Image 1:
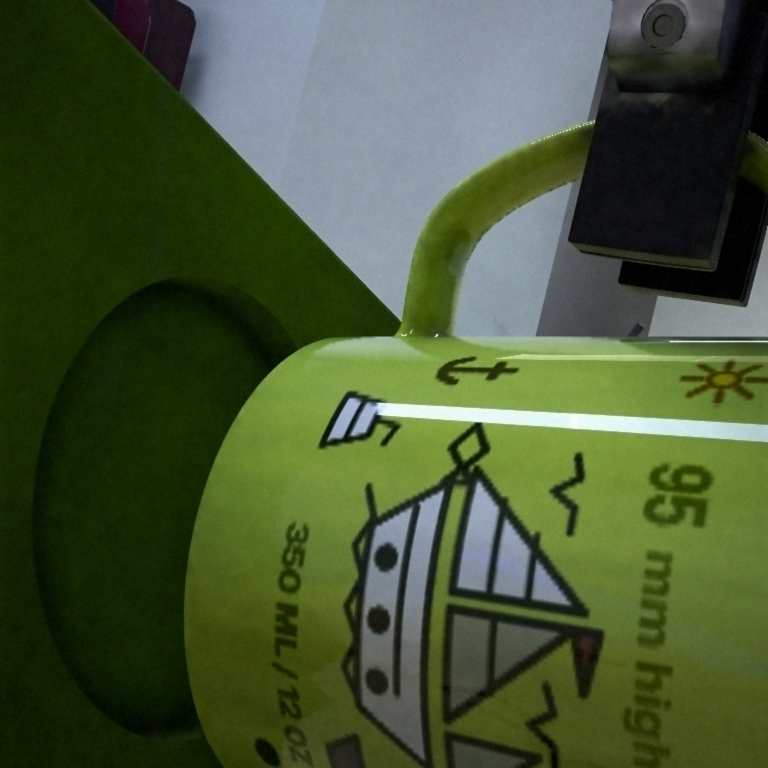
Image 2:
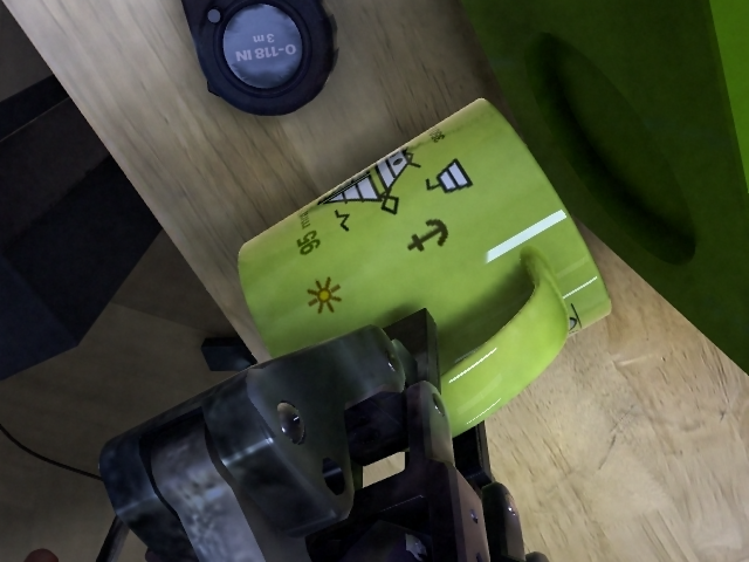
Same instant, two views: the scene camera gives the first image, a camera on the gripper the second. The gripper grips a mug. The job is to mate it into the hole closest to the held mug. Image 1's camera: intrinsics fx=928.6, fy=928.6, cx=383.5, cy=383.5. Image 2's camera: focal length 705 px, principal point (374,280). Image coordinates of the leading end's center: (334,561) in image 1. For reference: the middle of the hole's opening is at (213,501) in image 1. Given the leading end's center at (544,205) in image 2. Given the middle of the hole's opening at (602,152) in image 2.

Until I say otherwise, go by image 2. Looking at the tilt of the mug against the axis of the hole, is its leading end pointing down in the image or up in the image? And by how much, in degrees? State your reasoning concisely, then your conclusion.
Leading end at (544,205)
50 mm back along its center line: (416,280)
If it were straight, that would be at (420,287)
The difference has a component of 7.7 px up in the image
At about 2.91 px/mm, that's 7.7 / 2.91 = 2.6 mm
Its rear end leans asin(2.6 / 50) = 3° that way, so its leading end points down in the image
Final answer: down, 3°
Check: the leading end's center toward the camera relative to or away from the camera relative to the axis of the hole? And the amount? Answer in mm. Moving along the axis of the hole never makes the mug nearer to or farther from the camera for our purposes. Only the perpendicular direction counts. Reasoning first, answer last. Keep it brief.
Image 2: leading end at (544,205), hole at (602,152)
Image 1: leading end at (334,561), hole at (213,501)
Let g be the gap along the axis, d the offset away from image 2's camera, and s the offset downward in image 2
s ≈ 3.8 mm
In image 2 it looks 24.8 mm out along the axis: 0.96 g + 0.28 d = 24.8
In image 1 it looks 10.6 mm across the axis (down is positive): 0.91 d - 0.41 s = 10.6
Solving: g = 21.9 mm, d = 13.4 mm
Final answer: away, 13.4 mm
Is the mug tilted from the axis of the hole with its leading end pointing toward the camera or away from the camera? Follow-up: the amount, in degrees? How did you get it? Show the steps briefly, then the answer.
If it were straight, the mug would be seen about 80° from end-on
It's seen about 83° from end-on
Its rear end leans 83 - 80 = 3° away from the camera, so its leading end points toward the camera
Final answer: toward, 3°
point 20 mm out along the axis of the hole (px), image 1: (301,503)
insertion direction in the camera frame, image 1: [-0.88, 0.04, 0.48]
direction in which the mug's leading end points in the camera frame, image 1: [-0.86, -0.03, 0.50]
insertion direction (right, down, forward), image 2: [0.83, -0.56, -0.07]
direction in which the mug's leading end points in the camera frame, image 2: [0.85, -0.51, -0.14]
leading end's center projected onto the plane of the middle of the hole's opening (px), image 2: (599,168)
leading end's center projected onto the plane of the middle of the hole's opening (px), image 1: (240,556)
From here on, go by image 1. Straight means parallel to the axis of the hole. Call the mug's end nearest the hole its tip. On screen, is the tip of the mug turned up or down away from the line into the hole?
up
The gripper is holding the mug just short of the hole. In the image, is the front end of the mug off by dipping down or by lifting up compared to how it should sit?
up
